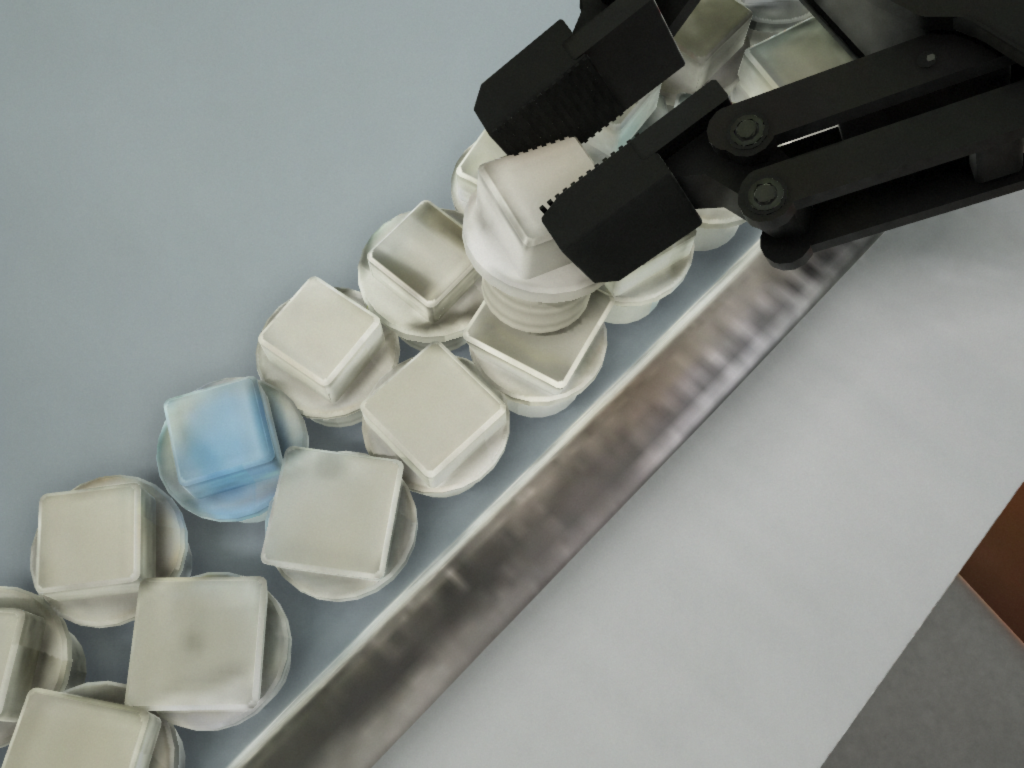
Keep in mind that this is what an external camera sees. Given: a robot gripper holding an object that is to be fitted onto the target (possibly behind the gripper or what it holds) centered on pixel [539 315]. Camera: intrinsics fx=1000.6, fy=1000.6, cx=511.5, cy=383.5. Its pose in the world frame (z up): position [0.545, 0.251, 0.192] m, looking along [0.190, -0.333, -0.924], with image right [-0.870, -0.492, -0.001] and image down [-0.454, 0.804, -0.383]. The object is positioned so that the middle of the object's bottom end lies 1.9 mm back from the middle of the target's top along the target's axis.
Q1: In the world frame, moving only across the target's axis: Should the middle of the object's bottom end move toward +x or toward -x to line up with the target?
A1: -x

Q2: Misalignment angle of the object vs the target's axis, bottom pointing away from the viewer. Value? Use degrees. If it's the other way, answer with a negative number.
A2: -7

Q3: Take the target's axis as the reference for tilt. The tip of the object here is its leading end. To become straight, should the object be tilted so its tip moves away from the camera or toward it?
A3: It should be tilted so its tip moves away from the camera.

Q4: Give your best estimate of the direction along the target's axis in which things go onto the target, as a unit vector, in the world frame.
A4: [0.00, 0.00, -1.00]

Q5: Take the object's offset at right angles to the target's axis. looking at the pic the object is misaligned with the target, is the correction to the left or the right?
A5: to the right

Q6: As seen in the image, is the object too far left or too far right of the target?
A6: Too far left

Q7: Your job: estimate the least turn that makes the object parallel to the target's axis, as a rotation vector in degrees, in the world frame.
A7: [-8, 0, 0]

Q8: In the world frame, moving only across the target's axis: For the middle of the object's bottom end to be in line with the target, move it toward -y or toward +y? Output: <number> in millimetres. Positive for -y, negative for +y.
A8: -3.3

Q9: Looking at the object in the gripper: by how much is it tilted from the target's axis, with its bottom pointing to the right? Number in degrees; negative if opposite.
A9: -4

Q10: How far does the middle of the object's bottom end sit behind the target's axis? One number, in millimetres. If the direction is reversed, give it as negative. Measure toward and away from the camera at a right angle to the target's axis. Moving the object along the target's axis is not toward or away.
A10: 4.1

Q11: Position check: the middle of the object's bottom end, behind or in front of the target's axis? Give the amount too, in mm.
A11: 4.1 mm behind
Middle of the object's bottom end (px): (535, 290)
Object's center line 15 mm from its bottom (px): (543, 238)
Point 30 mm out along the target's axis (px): (544, 227)
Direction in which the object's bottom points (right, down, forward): [-0.07, 0.49, 0.87]
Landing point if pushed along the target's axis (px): (535, 294)
